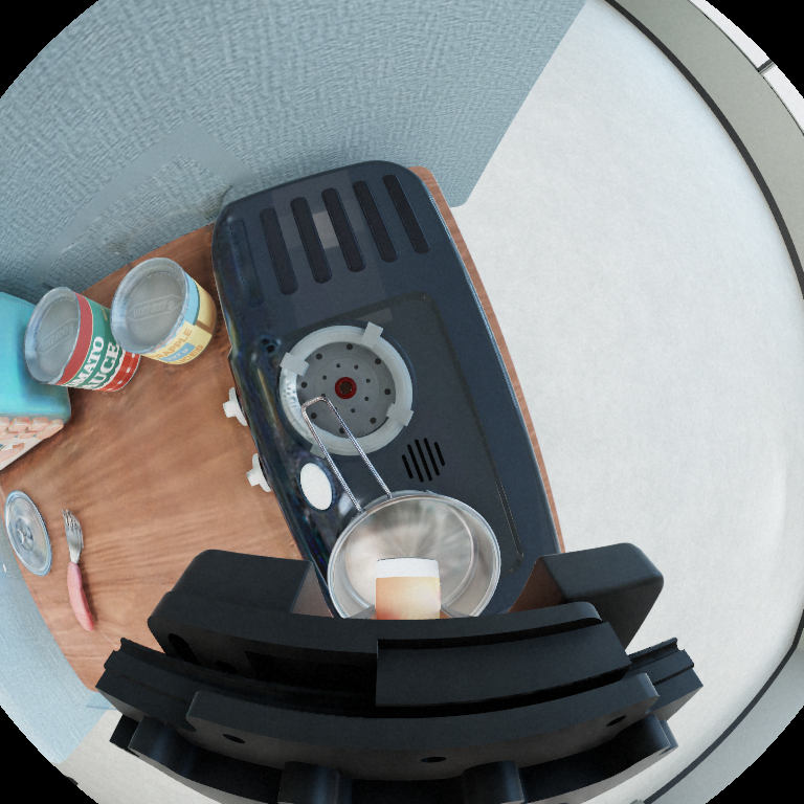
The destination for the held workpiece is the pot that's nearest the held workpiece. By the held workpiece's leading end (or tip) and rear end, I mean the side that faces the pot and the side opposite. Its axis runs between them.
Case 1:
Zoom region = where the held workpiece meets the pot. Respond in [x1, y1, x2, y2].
[250, 390, 580, 720]
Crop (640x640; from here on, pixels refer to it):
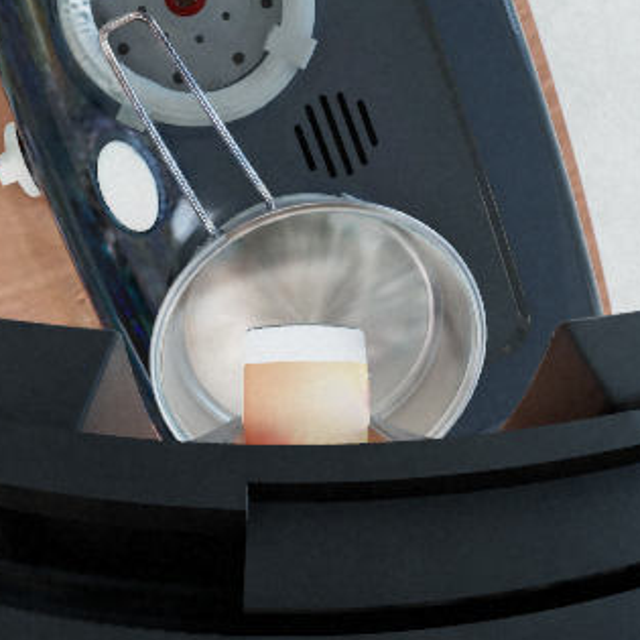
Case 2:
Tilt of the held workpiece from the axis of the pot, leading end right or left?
Right
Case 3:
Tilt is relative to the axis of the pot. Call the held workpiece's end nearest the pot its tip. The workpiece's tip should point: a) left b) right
a
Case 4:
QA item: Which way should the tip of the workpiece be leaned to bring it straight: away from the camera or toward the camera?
The tip should be leaned 9° away from the camera.
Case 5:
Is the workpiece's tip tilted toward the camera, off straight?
Yes.
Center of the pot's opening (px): (326, 365)
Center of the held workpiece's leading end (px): (302, 412)
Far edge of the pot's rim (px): (368, 481)
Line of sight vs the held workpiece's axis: 42°
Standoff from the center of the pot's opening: 24.3 mm
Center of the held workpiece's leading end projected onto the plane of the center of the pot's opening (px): (289, 370)
